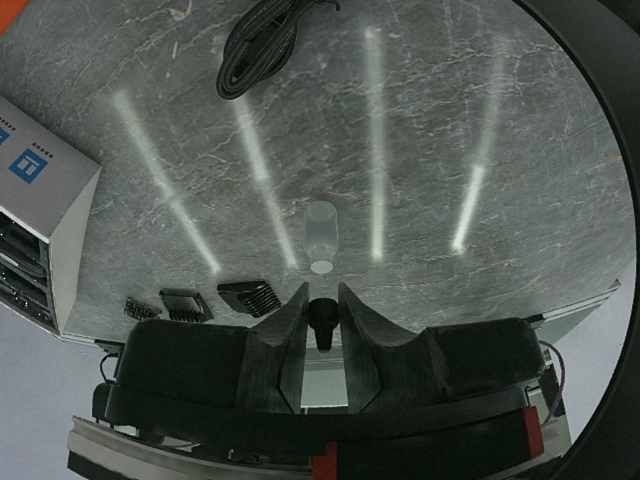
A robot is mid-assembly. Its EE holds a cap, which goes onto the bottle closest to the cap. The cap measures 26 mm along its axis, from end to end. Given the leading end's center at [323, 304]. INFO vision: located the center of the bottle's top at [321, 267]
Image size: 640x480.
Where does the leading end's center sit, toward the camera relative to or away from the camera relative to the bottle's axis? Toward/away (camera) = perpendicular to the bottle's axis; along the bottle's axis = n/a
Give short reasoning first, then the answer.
Leading end at [323, 304], bottle at [321, 267]
Gap along the axis ≈ 18.3 mm
Pushed straight on, it lands at [322, 275]
Its miss has a component of 7.9 px away from the camera
Scale that way ≈ 1.07 px/mm
Offset = 7.9 / 1.07 = 7.4 mm
Answer: away
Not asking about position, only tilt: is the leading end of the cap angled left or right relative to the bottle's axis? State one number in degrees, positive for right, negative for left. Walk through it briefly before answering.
Leading end at [323, 304]
20 mm back along its center line: [324, 341]
If it were straight, that would be at [323, 340]
The difference has a component of 0.1 px right
At about 2.1 px/mm, that's 0.1 / 2.1 = 0.0 mm
Its rear end leans asin(0.0 / 20) = 0° that way
Answer: 0
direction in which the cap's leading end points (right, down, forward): [-0.02, -0.75, 0.66]
